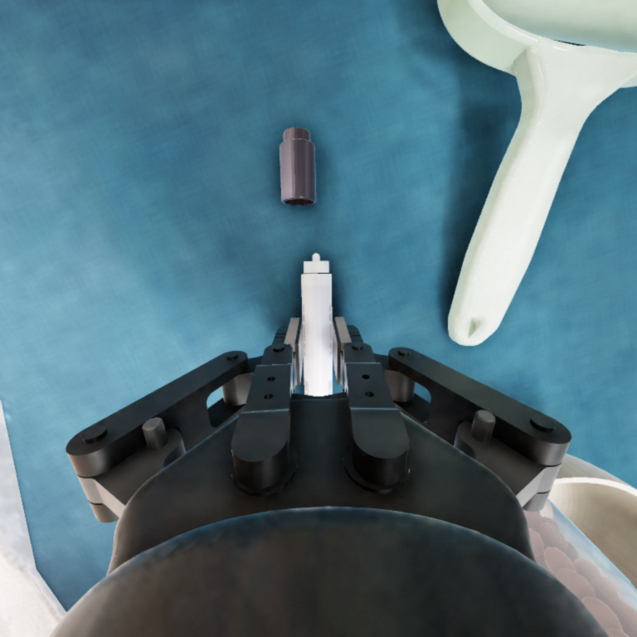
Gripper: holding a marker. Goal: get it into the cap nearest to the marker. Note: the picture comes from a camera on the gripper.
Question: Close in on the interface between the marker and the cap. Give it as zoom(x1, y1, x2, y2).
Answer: zoom(220, 180, 420, 380)
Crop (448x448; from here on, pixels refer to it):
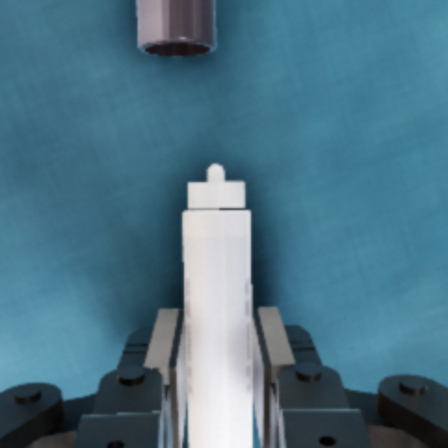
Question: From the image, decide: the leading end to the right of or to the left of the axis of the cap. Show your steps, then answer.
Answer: Leading end at (215, 164), cap at (177, 49)
Gap along the axis ≈ 25.9 mm
Pushed straight in, it lands at (213, 50)
Its miss has a component of 35.6 px to the right
Scale that way ≈ 4.29 px/mm
Offset = 35.6 / 4.29 = 8.3 mm
Answer: Right
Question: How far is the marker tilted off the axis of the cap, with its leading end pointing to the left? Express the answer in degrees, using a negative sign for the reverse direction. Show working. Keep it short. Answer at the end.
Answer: Leading end at (215, 164)
50 mm back along its center line: (219, 363)
If it were straight, that would be at (219, 361)
The difference has a component of 0.5 px to the left
At about 3.85 px/mm, that's 0.5 / 3.85 = 0.1 mm
Its tail end leans asin(0.1 / 50) = 0° that way
Answer: 0
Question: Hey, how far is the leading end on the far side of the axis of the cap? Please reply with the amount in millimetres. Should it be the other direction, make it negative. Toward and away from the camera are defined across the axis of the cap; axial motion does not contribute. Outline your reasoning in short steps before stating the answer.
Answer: Leading end at (215, 164), cap at (177, 49)
Gap along the axis ≈ 25.9 mm
Pushed straight in, it lands at (213, 50)
Its miss has a component of 1.3 px further from the camera
Scale that way ≈ 0.88 px/mm
Offset = 1.3 / 0.88 = 1.5 mm
Answer: 1.5
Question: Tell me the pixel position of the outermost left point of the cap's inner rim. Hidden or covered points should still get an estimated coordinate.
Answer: (144, 50)
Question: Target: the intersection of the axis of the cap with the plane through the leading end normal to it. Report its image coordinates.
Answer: (181, 164)
